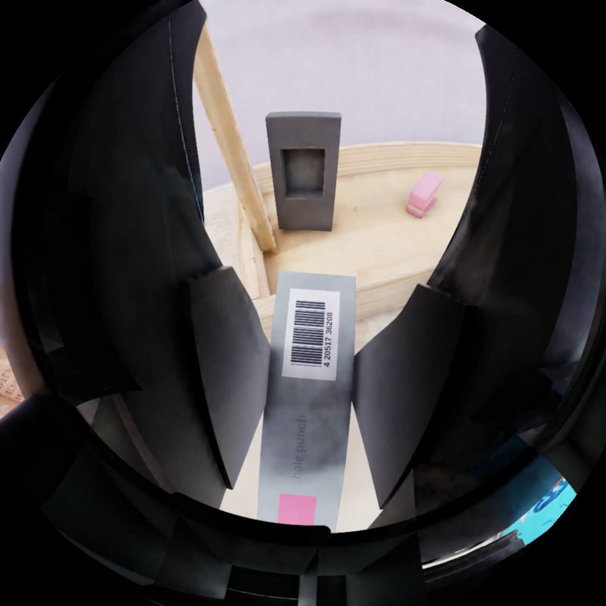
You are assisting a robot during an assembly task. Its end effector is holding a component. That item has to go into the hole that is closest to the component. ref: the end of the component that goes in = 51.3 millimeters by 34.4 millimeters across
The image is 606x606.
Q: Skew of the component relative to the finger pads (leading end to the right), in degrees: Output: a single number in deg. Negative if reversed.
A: 0.6
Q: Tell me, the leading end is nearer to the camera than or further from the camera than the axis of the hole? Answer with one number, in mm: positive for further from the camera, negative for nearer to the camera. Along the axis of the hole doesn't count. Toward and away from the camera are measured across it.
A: -2.1
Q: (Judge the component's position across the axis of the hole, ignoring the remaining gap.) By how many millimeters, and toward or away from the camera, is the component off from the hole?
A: 2.1 mm toward the camera.
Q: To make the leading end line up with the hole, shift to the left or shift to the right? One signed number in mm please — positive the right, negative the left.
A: -17.7
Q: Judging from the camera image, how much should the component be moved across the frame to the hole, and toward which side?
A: 17.7 mm toward the left
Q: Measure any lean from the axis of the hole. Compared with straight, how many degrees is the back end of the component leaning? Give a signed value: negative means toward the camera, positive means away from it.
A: +9.5°
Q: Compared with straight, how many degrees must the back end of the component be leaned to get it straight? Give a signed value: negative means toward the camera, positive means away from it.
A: -9.5°
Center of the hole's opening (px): (302, 174)
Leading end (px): (314, 294)
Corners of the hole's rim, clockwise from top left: (280, 148), (324, 149), (322, 199), (284, 197)
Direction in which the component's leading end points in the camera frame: [0.09, -0.94, 0.33]
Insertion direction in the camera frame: [0.09, -0.87, 0.49]
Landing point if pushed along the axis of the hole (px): (322, 175)
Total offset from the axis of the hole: 17.8 mm
